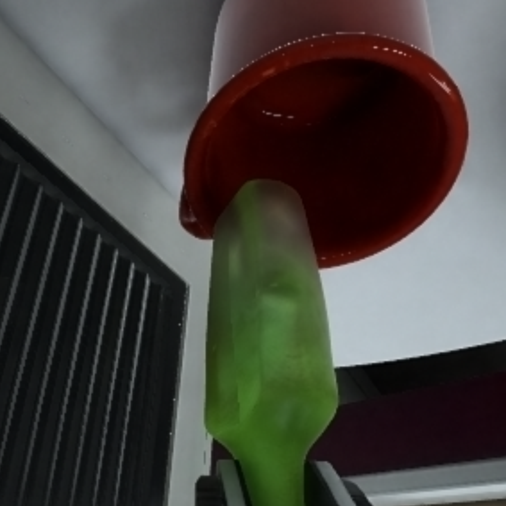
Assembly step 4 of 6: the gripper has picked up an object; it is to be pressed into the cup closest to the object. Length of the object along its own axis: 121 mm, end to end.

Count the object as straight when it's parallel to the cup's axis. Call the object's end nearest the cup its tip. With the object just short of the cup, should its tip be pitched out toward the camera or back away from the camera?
Back away from the camera
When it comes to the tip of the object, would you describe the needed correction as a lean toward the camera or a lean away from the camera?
Away
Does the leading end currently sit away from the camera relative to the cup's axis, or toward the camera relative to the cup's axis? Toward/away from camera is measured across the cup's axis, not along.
away
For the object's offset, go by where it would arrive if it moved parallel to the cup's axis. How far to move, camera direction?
6.9 mm toward the camera.
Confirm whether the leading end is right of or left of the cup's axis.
left
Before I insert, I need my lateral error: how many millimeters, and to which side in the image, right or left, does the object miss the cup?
20.2 mm, left
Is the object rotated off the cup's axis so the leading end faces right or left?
left
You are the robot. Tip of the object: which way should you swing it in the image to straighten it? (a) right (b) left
a
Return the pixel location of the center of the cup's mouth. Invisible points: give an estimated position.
[315, 182]
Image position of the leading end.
[256, 212]
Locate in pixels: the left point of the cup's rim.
[195, 193]
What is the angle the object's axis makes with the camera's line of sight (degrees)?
48 degrees
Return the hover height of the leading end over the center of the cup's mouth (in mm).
4.2 mm
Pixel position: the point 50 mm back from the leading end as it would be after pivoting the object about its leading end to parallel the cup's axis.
[251, 328]
